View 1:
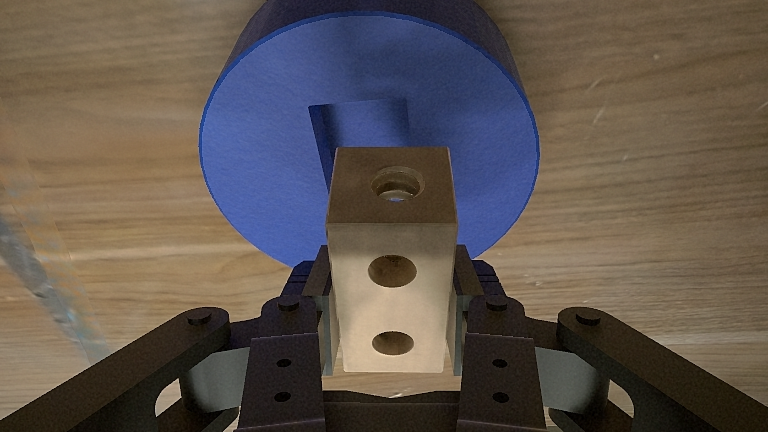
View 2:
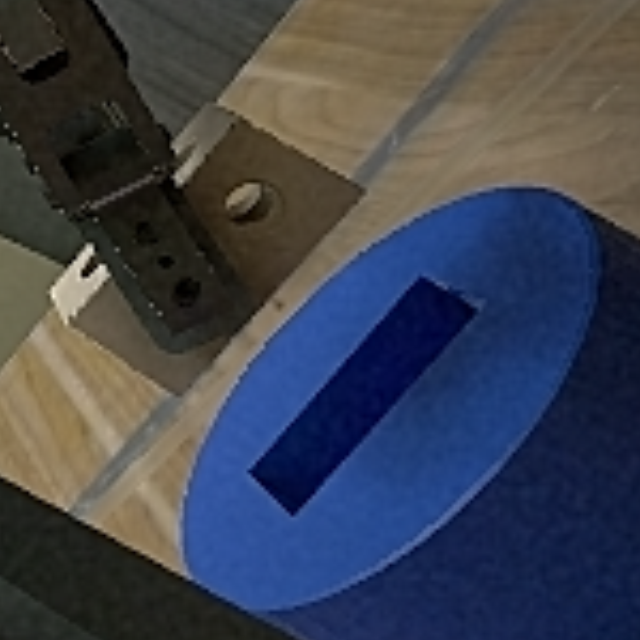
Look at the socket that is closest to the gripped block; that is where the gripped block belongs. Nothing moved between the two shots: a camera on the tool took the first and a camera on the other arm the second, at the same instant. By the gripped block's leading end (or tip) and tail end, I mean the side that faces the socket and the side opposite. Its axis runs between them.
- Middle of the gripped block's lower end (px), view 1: (393, 229)
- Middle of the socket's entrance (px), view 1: (369, 178)
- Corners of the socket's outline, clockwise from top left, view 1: (307, 105), (406, 97), (419, 236), (339, 242)
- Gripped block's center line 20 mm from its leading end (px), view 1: (392, 280)
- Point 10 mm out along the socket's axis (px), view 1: (368, 196)
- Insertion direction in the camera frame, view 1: [0.02, -0.68, 0.73]
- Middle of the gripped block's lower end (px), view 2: (253, 282)
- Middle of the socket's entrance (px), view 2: (358, 393)
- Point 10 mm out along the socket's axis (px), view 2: (318, 368)
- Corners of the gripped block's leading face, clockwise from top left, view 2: (325, 167), (368, 191), (180, 399), (154, 360)
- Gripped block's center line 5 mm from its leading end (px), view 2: (233, 270)
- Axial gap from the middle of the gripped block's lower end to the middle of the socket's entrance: 37 mm
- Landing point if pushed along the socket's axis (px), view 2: (403, 374)
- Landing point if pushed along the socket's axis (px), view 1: (393, 155)

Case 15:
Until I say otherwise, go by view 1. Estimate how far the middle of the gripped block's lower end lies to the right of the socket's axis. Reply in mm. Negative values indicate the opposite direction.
9

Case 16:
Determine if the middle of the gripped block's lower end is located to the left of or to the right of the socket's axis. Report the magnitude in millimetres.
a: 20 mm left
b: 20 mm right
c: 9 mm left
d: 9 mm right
d

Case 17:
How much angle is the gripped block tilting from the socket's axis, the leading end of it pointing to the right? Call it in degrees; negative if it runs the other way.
0

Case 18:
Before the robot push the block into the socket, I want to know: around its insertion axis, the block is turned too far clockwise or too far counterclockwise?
Too far clockwise

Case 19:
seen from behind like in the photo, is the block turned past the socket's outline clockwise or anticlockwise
clockwise

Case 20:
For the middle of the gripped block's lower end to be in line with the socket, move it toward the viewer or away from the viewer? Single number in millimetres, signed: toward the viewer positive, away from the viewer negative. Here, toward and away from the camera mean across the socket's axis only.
-10

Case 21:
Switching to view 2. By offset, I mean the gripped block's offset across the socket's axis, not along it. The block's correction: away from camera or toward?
Away from the camera.

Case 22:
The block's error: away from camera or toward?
Toward the camera.

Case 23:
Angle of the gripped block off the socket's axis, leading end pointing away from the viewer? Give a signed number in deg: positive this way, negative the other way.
0
